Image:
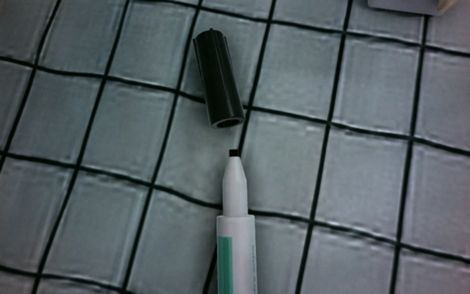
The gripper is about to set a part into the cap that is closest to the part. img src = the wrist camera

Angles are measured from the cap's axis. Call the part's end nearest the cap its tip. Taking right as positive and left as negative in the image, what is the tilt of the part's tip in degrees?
11°
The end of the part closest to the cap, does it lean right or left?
It leans right.
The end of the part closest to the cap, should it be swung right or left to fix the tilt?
It should be swung left.
